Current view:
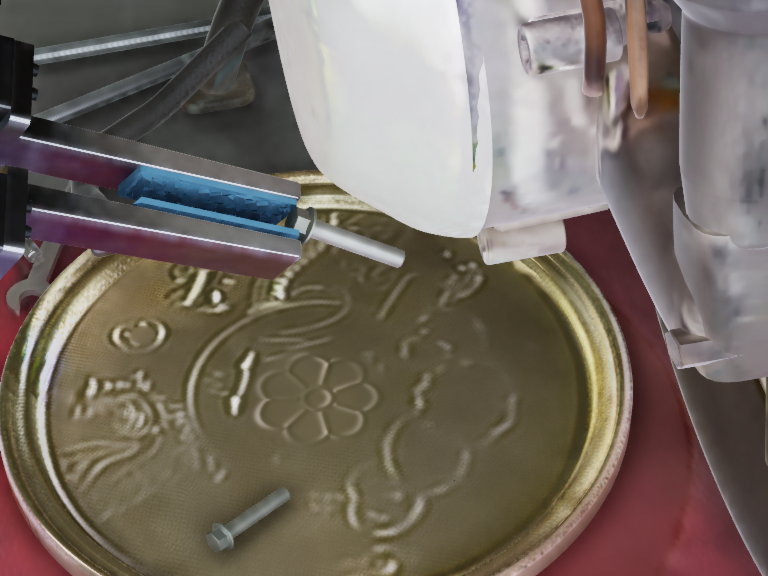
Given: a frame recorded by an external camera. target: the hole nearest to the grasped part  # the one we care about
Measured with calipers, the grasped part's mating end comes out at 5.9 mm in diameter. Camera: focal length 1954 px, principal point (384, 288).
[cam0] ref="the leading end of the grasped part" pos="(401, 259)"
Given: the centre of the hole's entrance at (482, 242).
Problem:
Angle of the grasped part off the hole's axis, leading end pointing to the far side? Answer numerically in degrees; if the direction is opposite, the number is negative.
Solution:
20
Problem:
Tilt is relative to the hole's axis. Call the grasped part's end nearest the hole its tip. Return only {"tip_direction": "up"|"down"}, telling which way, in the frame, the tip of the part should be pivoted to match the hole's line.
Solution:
{"tip_direction": "up"}
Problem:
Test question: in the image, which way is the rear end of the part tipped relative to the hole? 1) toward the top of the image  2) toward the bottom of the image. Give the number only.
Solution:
1
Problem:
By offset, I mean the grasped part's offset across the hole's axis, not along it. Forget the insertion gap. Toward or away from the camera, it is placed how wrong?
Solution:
Too much toward the camera
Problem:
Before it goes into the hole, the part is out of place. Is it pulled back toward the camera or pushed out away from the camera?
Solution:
Pulled back
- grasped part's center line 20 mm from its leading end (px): (346, 240)
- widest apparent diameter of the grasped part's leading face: 19 px
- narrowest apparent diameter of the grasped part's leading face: 8 px
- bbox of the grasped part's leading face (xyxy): [396, 250, 406, 268]
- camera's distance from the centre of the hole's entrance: 63.1 cm
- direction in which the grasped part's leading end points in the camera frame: [0.85, 0.29, 0.43]
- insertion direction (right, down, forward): [0.97, -0.19, 0.15]
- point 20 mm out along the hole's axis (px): (422, 253)
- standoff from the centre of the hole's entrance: 28.6 mm
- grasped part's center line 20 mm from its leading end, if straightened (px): (339, 271)
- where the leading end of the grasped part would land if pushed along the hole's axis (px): (488, 242)
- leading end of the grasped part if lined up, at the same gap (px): (396, 258)
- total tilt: 33°
